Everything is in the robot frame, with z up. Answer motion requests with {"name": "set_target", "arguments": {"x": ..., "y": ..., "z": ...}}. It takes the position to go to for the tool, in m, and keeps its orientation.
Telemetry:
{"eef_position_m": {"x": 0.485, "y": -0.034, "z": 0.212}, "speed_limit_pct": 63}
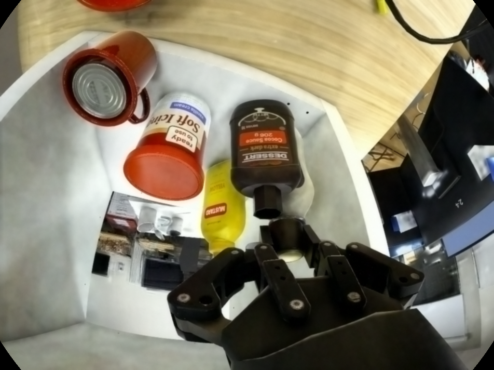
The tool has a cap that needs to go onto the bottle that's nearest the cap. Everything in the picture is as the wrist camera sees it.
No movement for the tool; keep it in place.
{"name": "set_target", "arguments": {"x": 0.485, "y": -0.034, "z": 0.212}}
